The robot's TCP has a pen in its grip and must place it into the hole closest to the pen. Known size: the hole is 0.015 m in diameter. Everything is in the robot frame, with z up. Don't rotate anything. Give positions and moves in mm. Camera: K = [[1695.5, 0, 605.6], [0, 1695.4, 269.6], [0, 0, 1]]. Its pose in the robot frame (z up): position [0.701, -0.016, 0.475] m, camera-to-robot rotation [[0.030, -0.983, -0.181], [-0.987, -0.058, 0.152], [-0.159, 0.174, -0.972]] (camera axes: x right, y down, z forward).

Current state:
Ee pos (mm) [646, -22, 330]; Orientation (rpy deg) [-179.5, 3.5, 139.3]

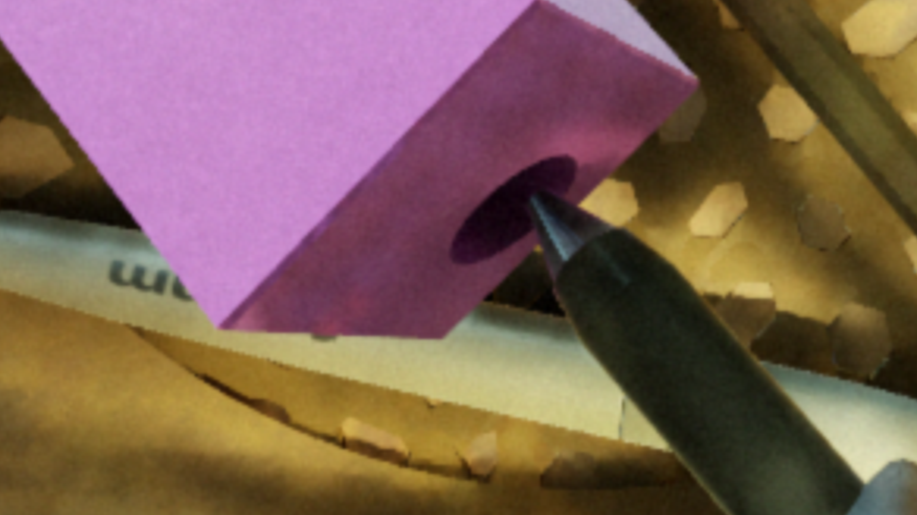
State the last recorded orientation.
[-179.5, 3.5, 139.3]
